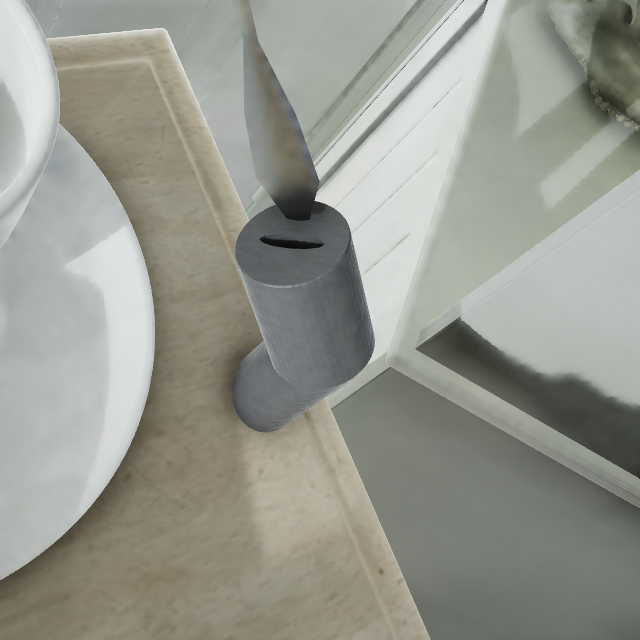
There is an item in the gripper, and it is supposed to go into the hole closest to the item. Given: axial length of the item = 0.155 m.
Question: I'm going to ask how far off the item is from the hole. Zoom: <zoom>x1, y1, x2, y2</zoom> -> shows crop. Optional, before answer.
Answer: <zoom>170, 10, 470, 310</zoom>
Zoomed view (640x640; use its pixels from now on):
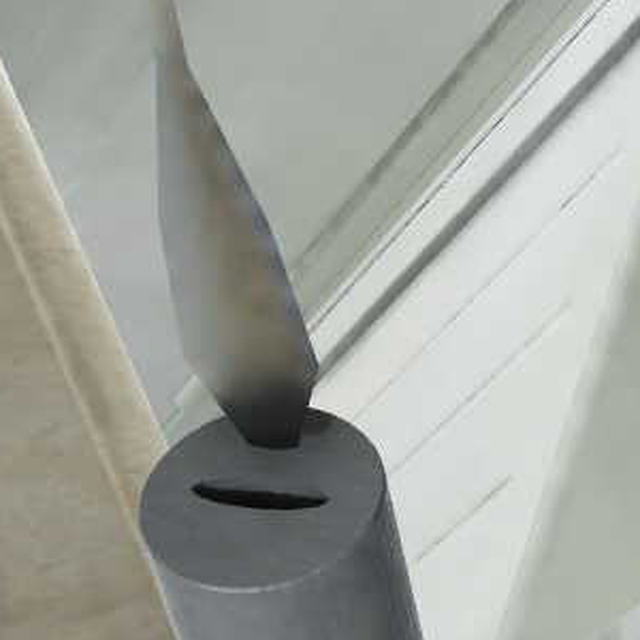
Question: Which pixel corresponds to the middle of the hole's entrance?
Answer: [260, 493]
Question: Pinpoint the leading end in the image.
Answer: [272, 444]
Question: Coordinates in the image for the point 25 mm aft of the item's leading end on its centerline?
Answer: [235, 306]
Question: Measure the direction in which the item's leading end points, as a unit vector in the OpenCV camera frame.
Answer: [0.17, 0.62, 0.76]
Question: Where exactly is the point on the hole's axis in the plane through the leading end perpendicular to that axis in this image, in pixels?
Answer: [255, 477]
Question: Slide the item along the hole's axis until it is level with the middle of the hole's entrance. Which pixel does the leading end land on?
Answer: [276, 461]
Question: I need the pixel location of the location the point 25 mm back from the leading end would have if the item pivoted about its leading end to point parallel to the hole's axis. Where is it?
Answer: [233, 306]
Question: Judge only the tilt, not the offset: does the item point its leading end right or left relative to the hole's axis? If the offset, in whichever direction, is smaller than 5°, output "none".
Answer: none
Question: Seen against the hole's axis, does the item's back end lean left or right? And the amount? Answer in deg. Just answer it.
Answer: 0.6° right
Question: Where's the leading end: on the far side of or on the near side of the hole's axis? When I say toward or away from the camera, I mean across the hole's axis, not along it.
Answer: far side
